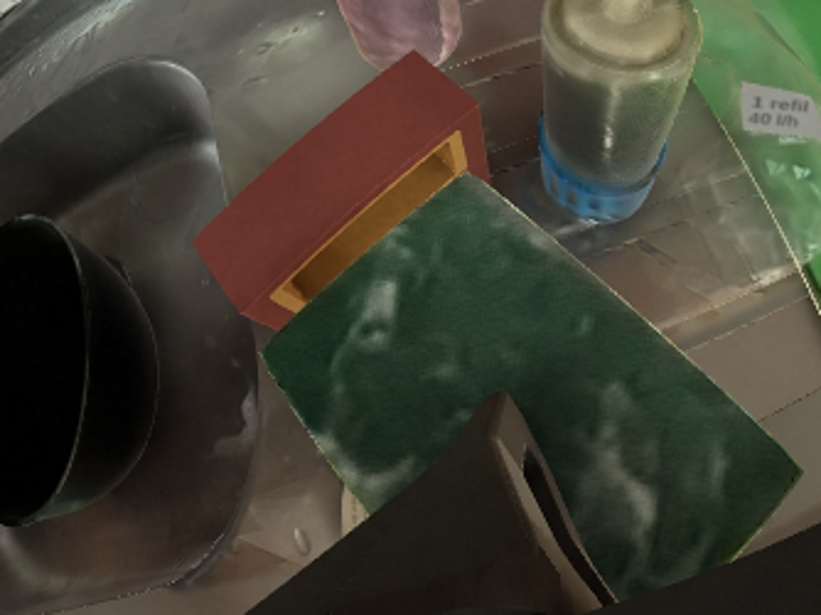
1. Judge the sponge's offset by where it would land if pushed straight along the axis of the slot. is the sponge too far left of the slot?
yes

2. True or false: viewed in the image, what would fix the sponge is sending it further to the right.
True

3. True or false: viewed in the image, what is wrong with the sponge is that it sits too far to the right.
False

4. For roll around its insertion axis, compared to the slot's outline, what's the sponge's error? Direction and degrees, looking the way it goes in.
Clockwise 2°

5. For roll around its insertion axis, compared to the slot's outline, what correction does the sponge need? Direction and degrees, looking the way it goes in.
Counterclockwise 2°

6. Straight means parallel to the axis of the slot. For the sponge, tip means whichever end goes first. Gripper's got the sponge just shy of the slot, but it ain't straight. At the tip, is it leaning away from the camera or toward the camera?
Away

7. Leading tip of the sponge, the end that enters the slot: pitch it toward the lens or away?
Toward the lens

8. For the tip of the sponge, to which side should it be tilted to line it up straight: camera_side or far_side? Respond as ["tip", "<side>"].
["tip", "camera_side"]

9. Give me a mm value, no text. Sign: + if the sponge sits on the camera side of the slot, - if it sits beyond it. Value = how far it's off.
34.4
